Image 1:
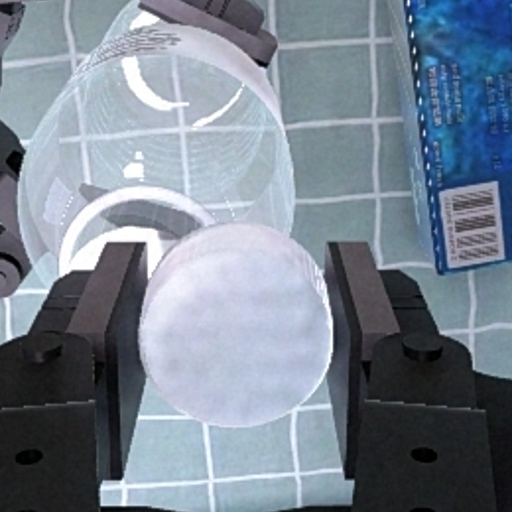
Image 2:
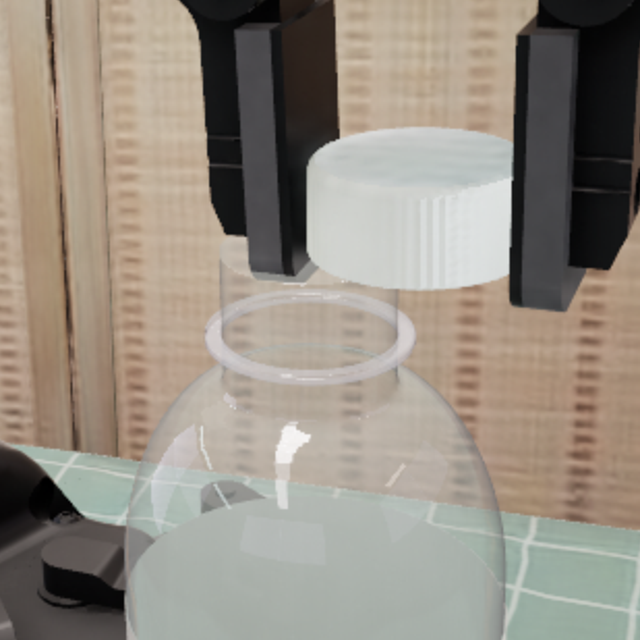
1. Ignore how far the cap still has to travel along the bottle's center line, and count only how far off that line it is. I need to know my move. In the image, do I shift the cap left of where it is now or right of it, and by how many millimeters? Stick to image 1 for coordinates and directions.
Left of it, 16.2 mm
